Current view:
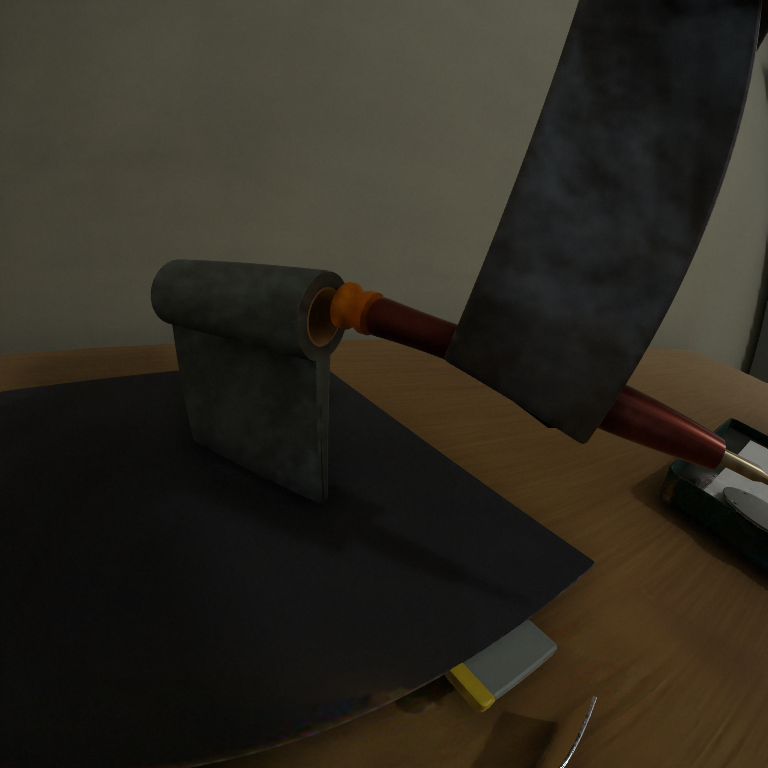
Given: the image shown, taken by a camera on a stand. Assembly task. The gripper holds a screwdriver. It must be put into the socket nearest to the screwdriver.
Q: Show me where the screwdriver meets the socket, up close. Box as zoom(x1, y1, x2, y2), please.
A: zoom(290, 210, 500, 420)
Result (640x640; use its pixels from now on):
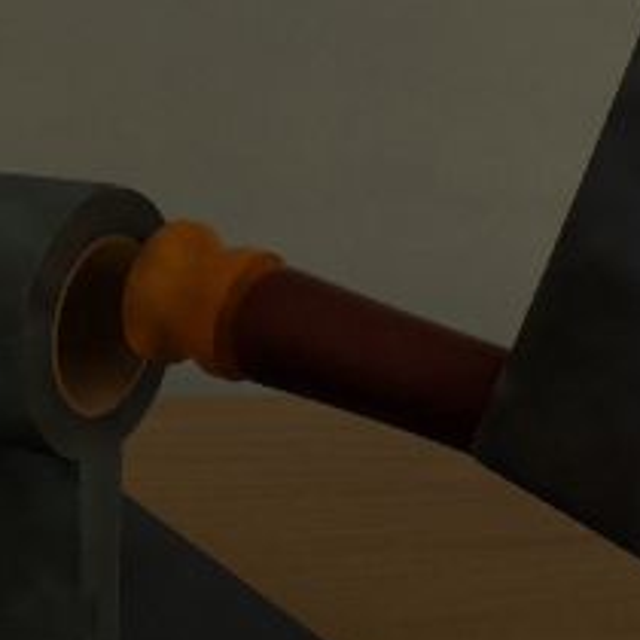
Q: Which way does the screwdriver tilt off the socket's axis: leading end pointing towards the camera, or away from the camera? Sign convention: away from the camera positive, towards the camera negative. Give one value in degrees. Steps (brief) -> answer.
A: If it were straight, the screwdriver would be seen about 59° from end-on
It's seen about 55° from end-on
Its back end leans 59 - 55 = 4° towards the camera, so its leading end points away from the camera
Answer: 4
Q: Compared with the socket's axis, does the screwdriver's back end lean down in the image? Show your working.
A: Leading end at (163, 287)
20 mm back along its center line: (381, 362)
If it were straight, that would be at (397, 330)
The difference has a component of 34.5 px down in the image
At about 13.72 px/mm, that's 34.5 / 13.72 = 2.5 mm
Its back end leans asin(2.5 / 20) = 7° that way, so its leading end points up in the image
Answer: Yes
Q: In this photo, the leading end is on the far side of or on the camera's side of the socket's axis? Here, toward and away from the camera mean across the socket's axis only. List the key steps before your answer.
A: Leading end at (163, 287), socket at (107, 325)
Gap along the axis ≈ 2.3 mm
Pushed straight in, it lands at (140, 283)
Its miss has a component of 24.0 px away from the camera
Scale that way ≈ 6.67 px/mm
Offset = 24.0 / 6.67 = 3.6 mm
Answer: Far side
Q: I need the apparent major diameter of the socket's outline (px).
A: 170
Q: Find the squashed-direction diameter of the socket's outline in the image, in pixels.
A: 92
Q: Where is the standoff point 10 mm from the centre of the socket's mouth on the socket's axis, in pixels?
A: (218, 347)
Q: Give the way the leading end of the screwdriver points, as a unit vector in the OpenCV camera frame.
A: [-0.83, -0.37, 0.42]
